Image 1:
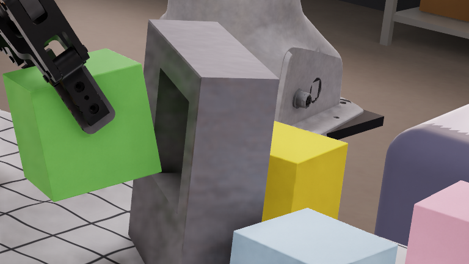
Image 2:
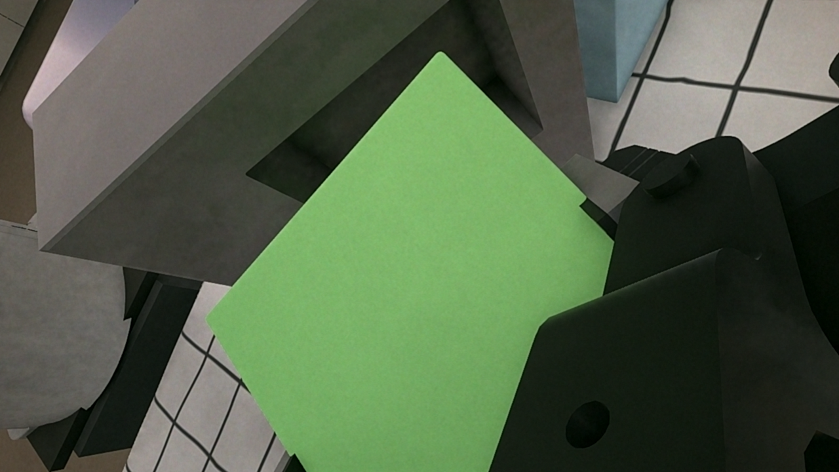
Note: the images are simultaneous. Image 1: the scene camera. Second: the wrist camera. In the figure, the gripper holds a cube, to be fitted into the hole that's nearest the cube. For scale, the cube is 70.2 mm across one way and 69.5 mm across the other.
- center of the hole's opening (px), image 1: [168, 139]
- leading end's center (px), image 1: [133, 108]
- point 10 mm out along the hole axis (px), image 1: [153, 138]
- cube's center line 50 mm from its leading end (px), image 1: [58, 128]
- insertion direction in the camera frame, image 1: [0.95, 0.01, 0.30]
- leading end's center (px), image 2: [389, 209]
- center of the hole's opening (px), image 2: [421, 148]
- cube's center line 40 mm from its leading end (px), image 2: [492, 333]
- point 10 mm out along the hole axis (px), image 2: [436, 171]
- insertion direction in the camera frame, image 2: [-0.44, -0.78, 0.44]
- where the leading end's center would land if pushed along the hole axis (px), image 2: [359, 153]
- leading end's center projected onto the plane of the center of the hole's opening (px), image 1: [165, 108]
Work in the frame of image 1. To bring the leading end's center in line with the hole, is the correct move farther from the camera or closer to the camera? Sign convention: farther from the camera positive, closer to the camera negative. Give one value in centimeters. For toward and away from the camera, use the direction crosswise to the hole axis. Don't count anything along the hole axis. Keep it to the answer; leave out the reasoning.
-0.80
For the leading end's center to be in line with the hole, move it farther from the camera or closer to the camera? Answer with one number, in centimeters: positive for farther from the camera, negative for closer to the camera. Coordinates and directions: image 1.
-0.80
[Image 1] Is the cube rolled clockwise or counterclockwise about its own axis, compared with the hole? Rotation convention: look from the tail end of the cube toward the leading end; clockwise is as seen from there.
counterclockwise
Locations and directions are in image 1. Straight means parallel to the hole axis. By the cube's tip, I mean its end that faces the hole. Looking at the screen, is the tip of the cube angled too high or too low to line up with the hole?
Too high
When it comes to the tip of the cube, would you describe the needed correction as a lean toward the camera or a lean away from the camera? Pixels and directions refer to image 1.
Toward
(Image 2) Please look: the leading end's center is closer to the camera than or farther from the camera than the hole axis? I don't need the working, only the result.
closer
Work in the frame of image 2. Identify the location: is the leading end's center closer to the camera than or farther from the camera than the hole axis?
closer
